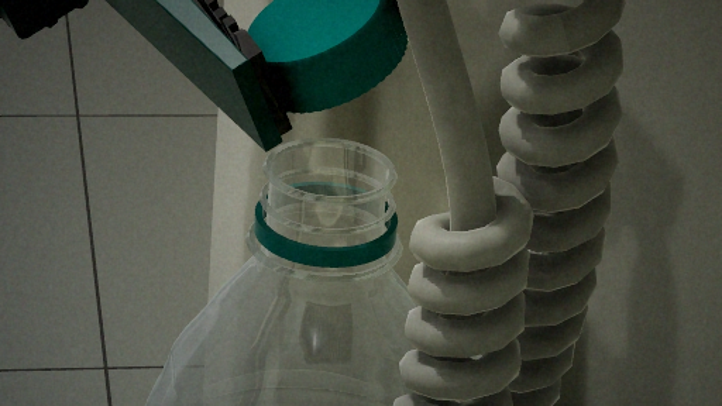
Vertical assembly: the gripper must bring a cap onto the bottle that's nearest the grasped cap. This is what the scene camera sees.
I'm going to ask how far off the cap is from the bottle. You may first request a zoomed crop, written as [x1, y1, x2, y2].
[220, 0, 540, 320]
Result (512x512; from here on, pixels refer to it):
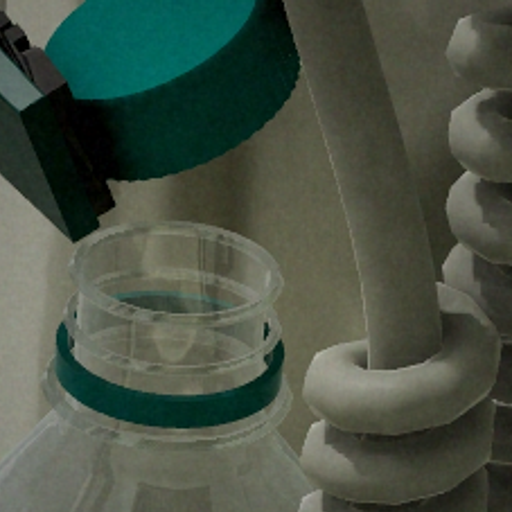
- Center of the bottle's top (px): (176,266)
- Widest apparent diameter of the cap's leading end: 252 px
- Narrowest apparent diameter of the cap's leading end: 126 px
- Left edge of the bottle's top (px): (68,258)
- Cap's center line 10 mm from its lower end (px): (154,39)
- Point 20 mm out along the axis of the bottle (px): (188,126)
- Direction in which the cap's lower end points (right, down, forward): [0.37, 0.75, 0.55]
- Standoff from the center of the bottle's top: 22 mm
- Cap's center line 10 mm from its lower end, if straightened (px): (189,29)
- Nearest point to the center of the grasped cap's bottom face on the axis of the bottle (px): (189,112)
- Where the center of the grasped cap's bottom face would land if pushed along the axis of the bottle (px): (171,255)

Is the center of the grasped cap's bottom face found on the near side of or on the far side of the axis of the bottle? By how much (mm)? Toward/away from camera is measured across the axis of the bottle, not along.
3 mm to the far side

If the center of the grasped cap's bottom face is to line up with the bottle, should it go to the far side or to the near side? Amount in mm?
3 mm to the near side

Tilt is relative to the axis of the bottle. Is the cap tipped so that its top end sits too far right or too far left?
left

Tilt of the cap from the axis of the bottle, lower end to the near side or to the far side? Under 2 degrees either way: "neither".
Far side
